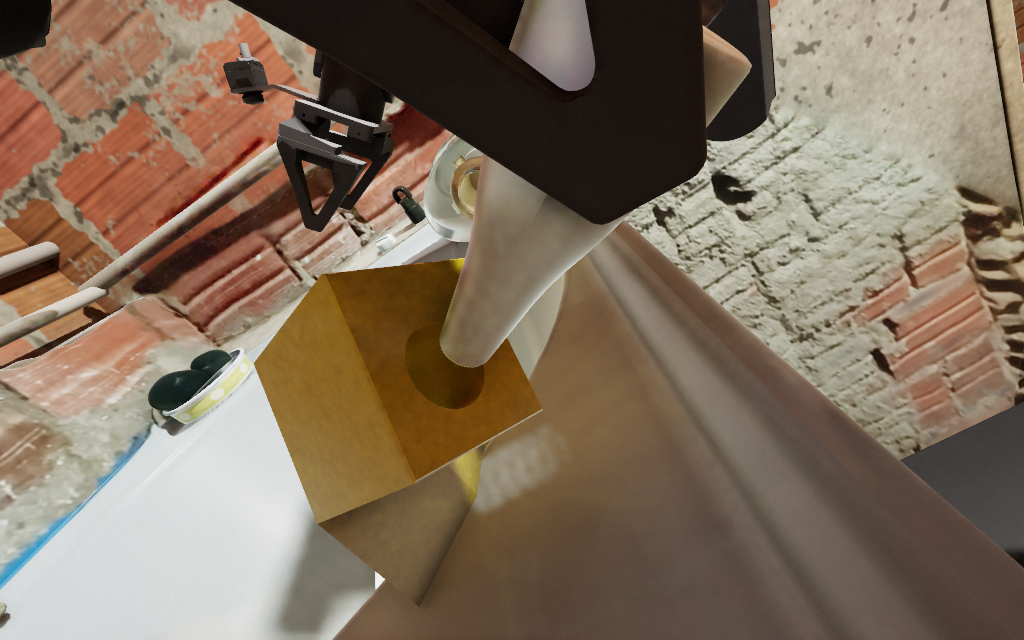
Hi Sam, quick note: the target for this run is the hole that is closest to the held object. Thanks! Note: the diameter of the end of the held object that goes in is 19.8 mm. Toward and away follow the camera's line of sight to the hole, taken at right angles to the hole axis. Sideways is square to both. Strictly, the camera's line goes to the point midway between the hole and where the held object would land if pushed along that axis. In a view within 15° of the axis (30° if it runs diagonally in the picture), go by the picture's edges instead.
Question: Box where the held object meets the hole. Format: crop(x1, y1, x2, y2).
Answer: crop(320, 130, 670, 480)
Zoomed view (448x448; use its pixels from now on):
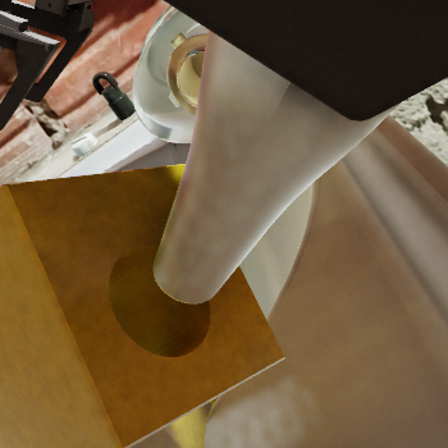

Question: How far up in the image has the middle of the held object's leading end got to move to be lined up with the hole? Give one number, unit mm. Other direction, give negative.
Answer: -0.9

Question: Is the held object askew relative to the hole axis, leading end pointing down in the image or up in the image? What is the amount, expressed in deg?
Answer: Down, 18 deg

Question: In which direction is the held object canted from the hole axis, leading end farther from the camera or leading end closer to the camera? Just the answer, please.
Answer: Farther

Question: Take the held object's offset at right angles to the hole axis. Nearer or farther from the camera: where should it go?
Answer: nearer

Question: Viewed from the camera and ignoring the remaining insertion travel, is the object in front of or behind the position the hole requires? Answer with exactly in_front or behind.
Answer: behind
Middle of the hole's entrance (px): (162, 299)
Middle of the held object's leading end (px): (185, 277)
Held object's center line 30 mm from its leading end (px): (257, 144)
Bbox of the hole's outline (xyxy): [109, 245, 210, 357]
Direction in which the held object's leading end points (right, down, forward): [-0.40, 0.65, 0.64]
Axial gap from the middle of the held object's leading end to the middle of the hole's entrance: 4.5 mm
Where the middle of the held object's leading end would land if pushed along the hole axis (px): (170, 287)
